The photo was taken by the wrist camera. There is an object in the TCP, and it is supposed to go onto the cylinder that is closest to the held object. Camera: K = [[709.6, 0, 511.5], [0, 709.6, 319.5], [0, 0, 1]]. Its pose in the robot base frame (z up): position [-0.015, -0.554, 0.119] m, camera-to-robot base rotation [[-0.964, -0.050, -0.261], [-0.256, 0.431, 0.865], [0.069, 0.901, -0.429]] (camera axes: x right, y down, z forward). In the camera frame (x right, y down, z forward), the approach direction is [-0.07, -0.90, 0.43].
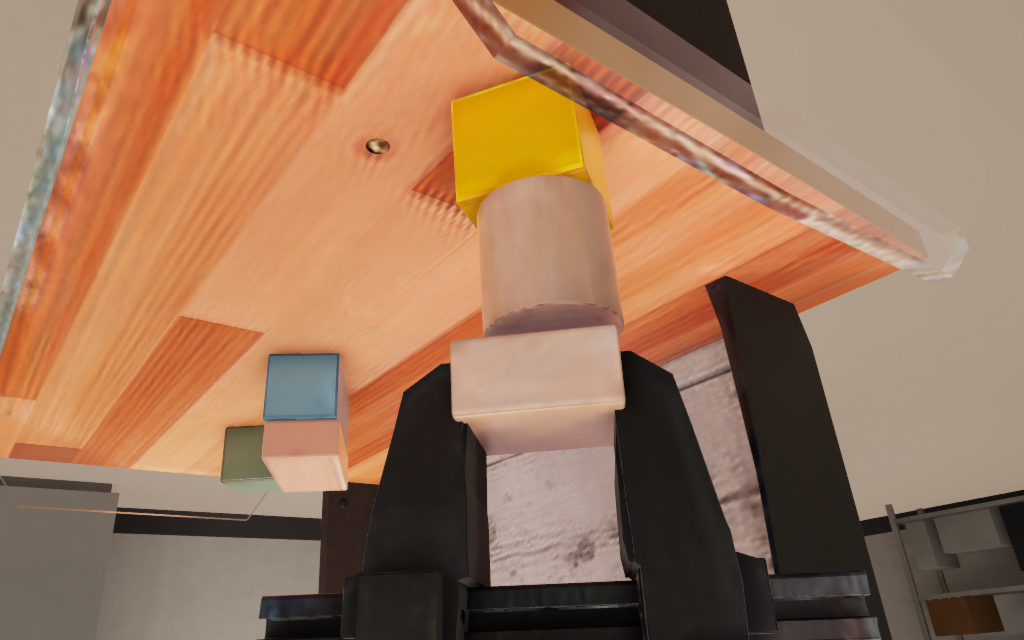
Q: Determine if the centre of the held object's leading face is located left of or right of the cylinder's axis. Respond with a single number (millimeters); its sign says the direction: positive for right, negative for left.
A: -3.3

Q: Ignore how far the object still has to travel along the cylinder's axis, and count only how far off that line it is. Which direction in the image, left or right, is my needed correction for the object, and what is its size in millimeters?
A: Right, 3.3 mm

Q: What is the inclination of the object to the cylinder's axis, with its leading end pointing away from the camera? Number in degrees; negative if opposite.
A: 0

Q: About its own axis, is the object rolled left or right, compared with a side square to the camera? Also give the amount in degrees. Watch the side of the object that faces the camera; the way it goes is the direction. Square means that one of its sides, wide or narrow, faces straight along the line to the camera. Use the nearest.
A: 4 degrees left

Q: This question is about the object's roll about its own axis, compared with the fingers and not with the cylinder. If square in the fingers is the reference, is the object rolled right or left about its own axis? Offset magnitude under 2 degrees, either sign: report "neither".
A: neither

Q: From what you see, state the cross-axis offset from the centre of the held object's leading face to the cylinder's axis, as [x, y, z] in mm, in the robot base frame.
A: [-4.9, 4.0, 0.0]

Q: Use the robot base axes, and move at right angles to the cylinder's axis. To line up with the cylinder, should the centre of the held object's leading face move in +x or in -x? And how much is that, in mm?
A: 4.9 mm -x

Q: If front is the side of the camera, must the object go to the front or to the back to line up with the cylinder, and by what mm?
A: To the back, 5.4 mm.

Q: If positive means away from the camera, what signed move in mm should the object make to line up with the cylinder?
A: +5.4 mm

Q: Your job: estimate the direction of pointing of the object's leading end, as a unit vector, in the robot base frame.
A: [-0.02, -0.02, -1.00]

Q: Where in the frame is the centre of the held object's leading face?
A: (539, 359)

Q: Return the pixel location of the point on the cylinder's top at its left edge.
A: (483, 342)

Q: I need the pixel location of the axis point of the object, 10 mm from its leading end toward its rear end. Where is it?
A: (543, 409)

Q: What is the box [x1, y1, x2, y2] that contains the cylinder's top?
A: [484, 303, 624, 362]

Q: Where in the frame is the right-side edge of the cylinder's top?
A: (624, 328)

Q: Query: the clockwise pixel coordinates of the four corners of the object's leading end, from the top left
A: (448, 337), (616, 321), (617, 378), (477, 390)

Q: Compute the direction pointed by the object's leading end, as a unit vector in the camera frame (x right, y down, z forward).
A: [-0.05, -0.91, 0.42]

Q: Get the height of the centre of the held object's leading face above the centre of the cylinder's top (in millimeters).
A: 7.3

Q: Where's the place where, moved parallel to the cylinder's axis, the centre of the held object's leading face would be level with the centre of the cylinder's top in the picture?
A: (536, 326)

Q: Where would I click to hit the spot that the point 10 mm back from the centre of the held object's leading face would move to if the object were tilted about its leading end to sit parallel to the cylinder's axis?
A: (544, 408)
